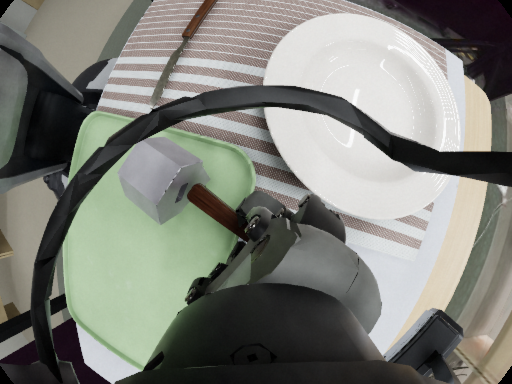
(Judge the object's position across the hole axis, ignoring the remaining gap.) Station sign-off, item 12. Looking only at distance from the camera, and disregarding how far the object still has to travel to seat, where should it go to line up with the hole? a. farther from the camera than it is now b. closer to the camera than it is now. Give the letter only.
b

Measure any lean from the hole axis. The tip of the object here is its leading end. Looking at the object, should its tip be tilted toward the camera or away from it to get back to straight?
away

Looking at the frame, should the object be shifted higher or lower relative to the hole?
Lower

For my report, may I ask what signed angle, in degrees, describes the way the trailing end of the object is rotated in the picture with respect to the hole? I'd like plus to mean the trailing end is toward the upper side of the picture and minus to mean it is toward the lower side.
-3°
